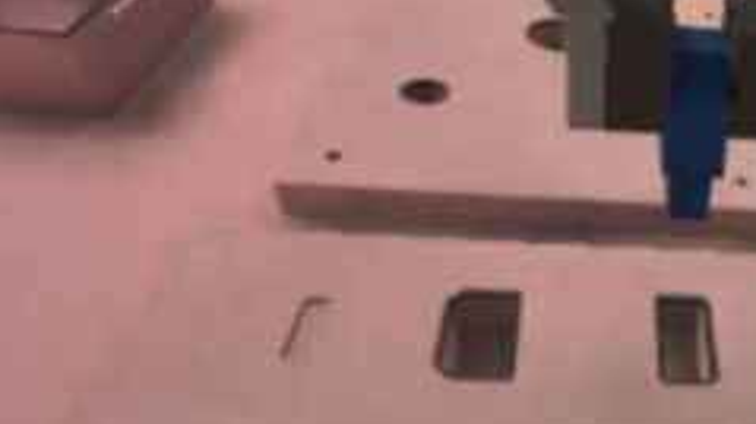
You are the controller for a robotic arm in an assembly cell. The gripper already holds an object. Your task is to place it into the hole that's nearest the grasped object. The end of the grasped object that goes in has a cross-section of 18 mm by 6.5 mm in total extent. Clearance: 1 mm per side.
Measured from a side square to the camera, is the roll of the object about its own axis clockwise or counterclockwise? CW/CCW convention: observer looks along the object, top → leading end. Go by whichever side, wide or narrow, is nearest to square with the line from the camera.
Counterclockwise
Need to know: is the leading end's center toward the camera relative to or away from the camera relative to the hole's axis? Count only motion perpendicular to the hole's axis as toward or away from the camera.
Away
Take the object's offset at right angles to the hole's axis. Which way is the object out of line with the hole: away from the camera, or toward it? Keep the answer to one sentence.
It is out of line away from the camera.
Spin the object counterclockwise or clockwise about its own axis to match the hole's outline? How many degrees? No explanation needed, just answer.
0 degrees
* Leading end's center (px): (683, 189)
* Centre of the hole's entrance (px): (684, 337)
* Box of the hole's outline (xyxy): [659, 299, 712, 379]
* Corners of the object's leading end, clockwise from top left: (661, 161), (697, 163), (707, 220), (667, 219)
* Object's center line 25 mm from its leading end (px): (697, 43)
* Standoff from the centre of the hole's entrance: 30 mm
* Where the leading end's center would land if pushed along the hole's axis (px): (666, 315)
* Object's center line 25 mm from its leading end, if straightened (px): (702, 50)
